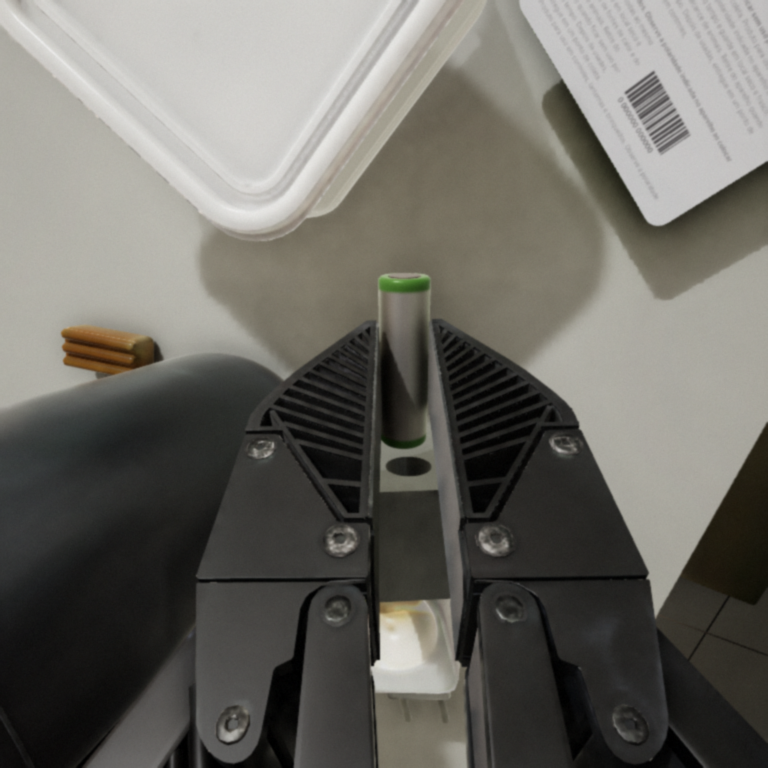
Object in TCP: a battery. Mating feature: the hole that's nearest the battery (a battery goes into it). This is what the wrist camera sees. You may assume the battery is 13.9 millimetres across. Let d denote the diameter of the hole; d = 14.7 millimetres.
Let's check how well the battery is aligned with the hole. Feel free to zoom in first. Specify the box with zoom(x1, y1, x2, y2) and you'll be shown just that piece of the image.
zoom(280, 290, 530, 540)
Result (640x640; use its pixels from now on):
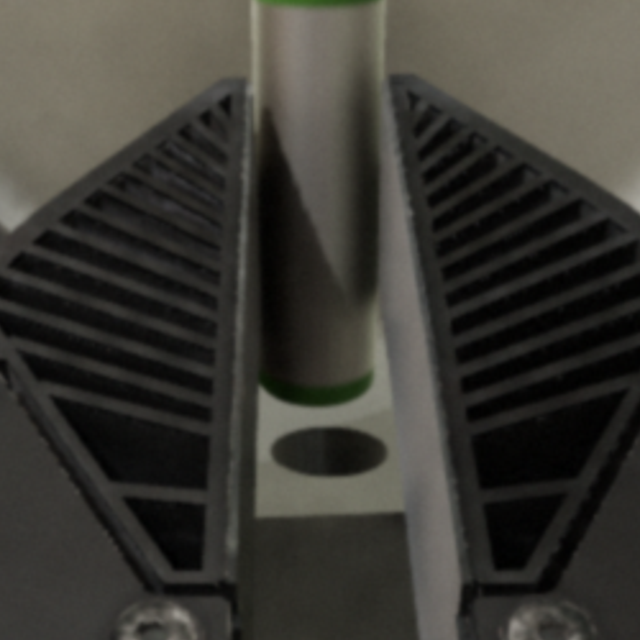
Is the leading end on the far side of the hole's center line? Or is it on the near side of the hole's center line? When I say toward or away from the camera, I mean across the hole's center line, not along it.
Near side
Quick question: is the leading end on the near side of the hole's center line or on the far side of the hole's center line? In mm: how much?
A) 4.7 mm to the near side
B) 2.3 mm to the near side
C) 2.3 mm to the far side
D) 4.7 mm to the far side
A
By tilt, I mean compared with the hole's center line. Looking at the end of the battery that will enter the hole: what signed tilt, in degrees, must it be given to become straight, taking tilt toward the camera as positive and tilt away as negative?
6.7°
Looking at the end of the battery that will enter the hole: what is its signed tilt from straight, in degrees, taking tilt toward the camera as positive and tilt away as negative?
-6.7°
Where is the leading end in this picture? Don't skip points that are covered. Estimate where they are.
[315, 389]
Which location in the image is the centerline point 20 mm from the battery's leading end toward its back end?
[316, 233]
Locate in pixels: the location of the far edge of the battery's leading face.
[316, 364]
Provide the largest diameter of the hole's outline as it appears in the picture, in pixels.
118
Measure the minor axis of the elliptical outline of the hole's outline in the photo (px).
50
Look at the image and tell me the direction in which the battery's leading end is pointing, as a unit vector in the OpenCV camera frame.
[0.01, 0.93, 0.37]
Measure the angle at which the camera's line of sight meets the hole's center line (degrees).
65.1
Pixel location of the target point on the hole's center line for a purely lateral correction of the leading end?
[329, 375]
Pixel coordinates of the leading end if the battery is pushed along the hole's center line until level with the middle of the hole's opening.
[315, 467]
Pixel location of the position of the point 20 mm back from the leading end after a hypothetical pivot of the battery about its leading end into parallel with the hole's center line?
[316, 227]
